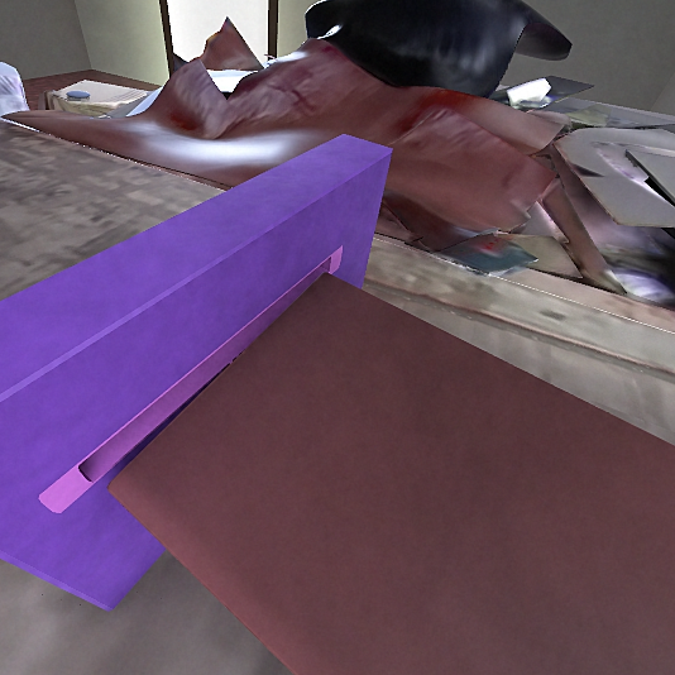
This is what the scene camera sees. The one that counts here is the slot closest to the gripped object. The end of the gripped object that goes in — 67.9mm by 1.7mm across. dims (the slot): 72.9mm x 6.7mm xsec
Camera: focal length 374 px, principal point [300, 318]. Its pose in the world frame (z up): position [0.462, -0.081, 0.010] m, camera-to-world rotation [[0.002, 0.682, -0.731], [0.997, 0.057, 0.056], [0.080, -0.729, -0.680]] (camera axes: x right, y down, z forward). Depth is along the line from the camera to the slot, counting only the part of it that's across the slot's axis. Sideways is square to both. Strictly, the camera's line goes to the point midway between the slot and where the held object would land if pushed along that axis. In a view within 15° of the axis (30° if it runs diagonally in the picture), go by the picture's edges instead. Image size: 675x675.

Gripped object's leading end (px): [239, 352]
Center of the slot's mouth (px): [239, 343]
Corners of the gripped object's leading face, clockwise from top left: [102, 479], [323, 270], [323, 275], [106, 482]
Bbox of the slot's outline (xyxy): [76, 255, 331, 484]
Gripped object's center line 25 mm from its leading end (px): [337, 416]
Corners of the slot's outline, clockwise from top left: [76, 467], [331, 255], [328, 275], [90, 484]
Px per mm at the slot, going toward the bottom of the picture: 4.6
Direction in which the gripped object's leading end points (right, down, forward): [-0.81, -0.46, 0.35]
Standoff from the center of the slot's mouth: 1 mm
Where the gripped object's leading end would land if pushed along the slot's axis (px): [235, 349]
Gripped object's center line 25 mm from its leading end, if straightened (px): [337, 416]
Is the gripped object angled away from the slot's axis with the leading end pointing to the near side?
Yes
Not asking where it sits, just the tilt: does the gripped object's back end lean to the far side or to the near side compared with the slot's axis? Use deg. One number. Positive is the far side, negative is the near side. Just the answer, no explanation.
2
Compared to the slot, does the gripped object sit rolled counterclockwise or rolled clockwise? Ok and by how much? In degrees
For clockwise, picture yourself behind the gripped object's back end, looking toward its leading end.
2 degrees counterclockwise
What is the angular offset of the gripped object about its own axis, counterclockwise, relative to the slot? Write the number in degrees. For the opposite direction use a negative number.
2
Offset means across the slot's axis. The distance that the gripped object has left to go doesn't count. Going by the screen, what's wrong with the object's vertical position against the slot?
It's low
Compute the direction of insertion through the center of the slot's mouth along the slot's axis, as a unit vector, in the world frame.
[-0.59, -0.81, 0.00]
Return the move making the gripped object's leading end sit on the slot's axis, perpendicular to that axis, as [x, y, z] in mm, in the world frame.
[-1.1, 0.8, 1.0]
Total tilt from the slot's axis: 2 degrees
